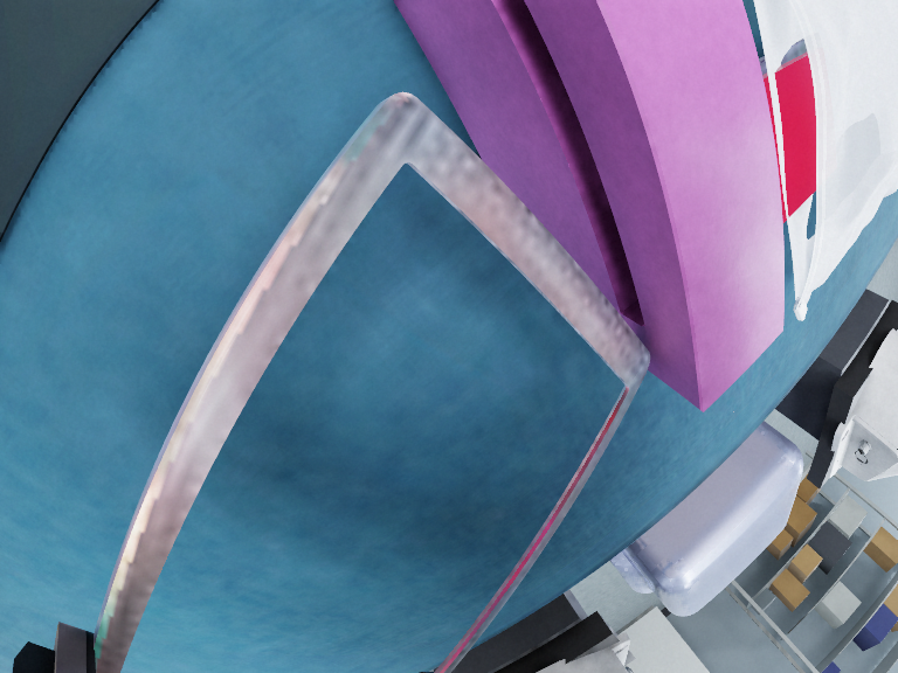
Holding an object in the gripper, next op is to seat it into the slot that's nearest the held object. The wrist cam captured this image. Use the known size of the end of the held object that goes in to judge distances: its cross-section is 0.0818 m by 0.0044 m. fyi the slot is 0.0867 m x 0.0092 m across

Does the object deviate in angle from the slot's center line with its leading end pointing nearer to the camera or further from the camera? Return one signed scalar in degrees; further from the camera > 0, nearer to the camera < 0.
+6
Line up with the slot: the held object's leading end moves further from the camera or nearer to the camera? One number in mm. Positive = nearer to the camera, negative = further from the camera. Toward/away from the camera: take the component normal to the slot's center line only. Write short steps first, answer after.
Leading end at [564, 255], slot at [575, 150]
Gap along the axis ≈ 13.2 mm
Pushed straight in, it lands at [616, 218]
Its miss has a component of 3.9 px further from the camera
Scale that way ≈ 2.6 px/mm
Offset = 3.9 / 2.6 = 1.5 mm
Answer: +1.5
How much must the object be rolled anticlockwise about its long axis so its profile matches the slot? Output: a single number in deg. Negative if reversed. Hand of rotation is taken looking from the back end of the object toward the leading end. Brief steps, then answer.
Across its leading end, its midline runs from [398, 88] to [647, 354]
Matched to the slot, that would run from [398, 88] to [647, 354]
So it's rolled about 0°
Answer: 0
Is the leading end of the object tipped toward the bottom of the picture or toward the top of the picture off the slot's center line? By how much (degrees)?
24° up
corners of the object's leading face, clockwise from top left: [392, 92], [406, 84], [654, 356], [640, 352]
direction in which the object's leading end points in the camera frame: [0.51, -0.86, 0.10]
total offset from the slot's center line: 14.7 mm
